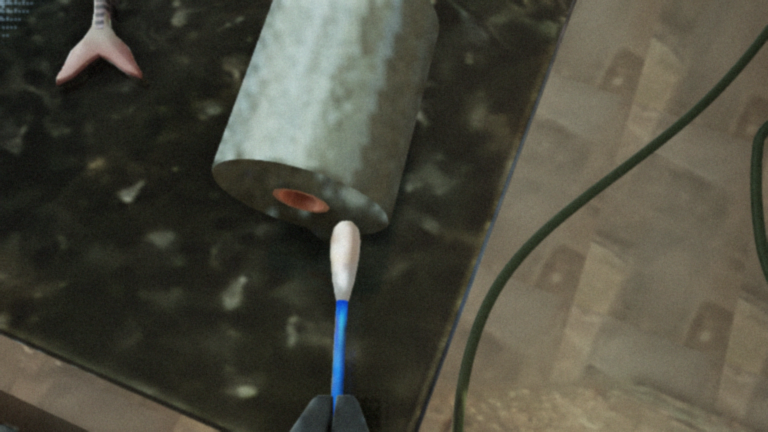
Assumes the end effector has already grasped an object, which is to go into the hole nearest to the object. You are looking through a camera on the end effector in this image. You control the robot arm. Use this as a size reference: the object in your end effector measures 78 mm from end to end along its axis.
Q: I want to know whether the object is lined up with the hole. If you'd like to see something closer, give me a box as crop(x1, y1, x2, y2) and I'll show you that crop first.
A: crop(210, 160, 450, 400)
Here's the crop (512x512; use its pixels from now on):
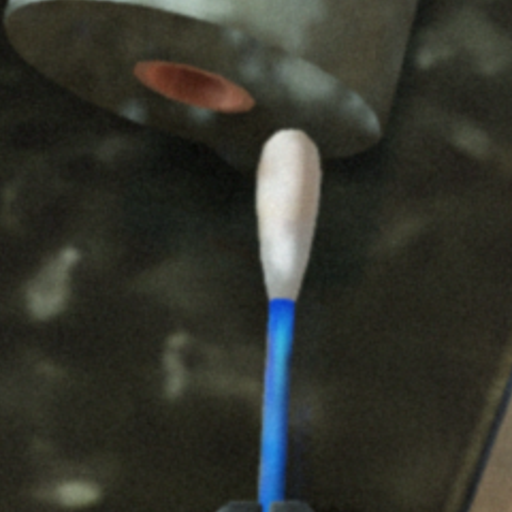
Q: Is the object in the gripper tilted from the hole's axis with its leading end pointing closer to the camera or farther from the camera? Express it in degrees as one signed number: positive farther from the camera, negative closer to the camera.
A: 7
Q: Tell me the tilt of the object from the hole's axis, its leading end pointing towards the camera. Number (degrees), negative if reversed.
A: -7
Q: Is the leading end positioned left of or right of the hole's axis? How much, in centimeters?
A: 1.02 cm right
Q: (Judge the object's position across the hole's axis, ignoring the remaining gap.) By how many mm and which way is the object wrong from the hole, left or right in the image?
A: 10.2 mm right
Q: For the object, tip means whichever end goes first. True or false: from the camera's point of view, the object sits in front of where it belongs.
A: True
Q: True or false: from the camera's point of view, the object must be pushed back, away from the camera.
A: True
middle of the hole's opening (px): (194, 87)
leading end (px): (291, 131)
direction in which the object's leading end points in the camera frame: [0.02, -0.92, 0.40]
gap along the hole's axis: 0.30 cm
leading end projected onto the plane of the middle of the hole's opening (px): (299, 102)
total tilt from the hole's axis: 13°
